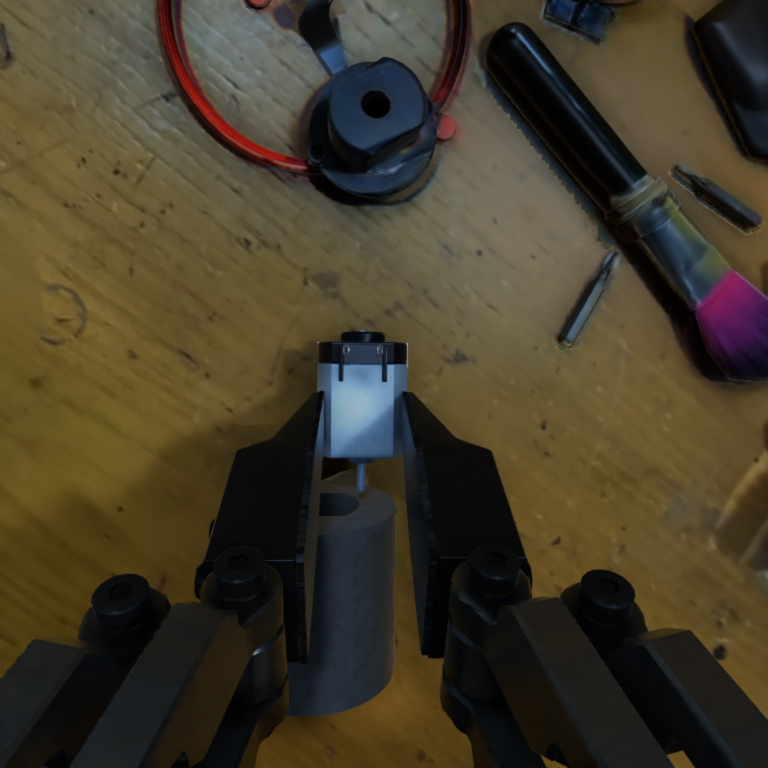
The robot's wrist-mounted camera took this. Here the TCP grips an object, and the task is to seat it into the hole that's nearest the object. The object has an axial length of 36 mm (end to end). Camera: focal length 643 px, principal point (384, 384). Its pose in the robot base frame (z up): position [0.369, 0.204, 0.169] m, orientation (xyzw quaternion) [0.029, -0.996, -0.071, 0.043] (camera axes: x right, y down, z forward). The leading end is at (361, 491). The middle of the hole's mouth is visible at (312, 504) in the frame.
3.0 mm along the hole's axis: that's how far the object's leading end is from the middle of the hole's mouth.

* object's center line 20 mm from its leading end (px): (362, 403)
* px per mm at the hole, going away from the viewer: 1.5
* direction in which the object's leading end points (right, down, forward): [-0.01, 1.00, 0.03]
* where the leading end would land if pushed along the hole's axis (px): (361, 504)
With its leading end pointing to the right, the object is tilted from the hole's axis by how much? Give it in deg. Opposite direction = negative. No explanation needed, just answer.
0
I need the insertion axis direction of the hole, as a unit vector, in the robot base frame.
[-0.05, 1.00, 0.00]
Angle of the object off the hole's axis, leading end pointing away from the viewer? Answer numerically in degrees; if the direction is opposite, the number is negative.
-7
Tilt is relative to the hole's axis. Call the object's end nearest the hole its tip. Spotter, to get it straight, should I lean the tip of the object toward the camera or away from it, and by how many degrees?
Away from the camera, 7°
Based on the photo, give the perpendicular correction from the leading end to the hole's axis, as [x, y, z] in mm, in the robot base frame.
[10.8, 0.6, -0.6]
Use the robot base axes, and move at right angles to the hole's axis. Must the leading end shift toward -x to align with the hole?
no
